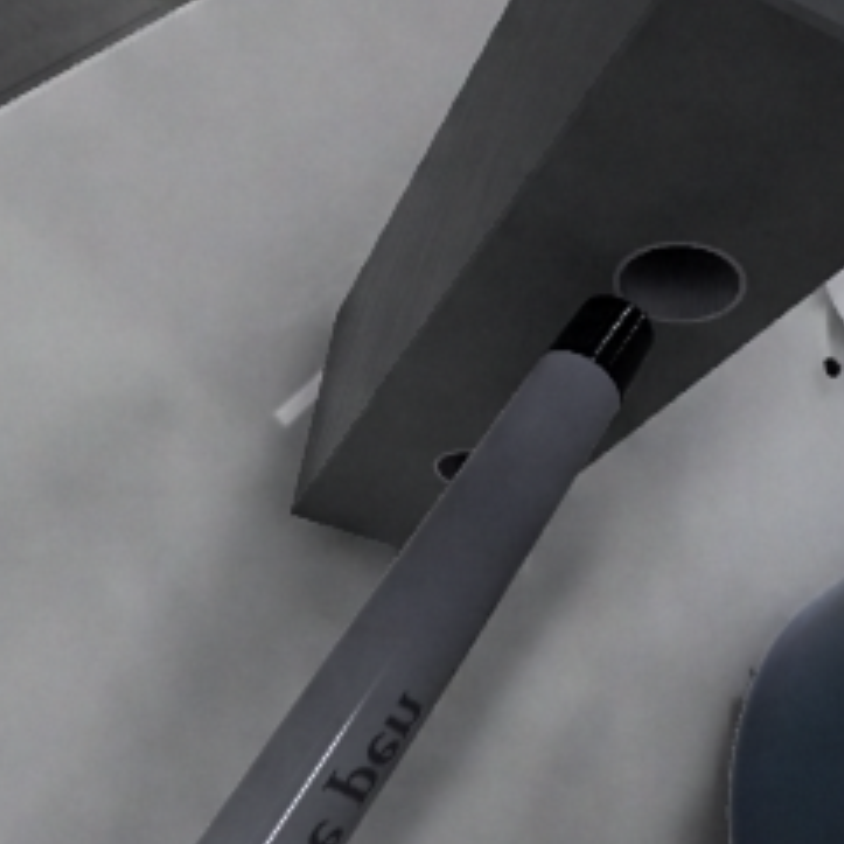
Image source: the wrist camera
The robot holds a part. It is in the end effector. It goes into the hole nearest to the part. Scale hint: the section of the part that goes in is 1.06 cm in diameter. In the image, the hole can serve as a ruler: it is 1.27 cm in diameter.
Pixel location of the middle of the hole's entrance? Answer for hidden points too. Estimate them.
(678, 284)
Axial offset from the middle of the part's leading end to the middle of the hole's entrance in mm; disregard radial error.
4.4 mm
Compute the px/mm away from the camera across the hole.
5.9
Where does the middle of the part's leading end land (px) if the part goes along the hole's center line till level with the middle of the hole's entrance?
(624, 289)
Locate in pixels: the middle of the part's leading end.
(619, 323)
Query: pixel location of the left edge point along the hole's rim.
(618, 280)
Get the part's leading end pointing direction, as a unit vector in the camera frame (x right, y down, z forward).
[0.52, -0.78, 0.35]
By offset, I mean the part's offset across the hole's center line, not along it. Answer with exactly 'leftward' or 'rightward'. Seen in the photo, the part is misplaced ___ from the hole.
leftward
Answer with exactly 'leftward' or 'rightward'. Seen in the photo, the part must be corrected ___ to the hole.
rightward
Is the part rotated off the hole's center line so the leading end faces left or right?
Right
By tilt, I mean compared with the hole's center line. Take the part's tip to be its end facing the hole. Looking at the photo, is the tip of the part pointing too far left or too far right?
It's pointing too far right.
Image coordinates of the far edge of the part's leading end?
(615, 350)
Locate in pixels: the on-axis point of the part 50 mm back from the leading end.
(370, 696)
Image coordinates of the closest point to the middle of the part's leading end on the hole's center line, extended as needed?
(674, 319)
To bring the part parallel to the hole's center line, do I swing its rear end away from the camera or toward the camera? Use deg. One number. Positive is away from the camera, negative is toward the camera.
7
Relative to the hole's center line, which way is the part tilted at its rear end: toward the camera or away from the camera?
Toward
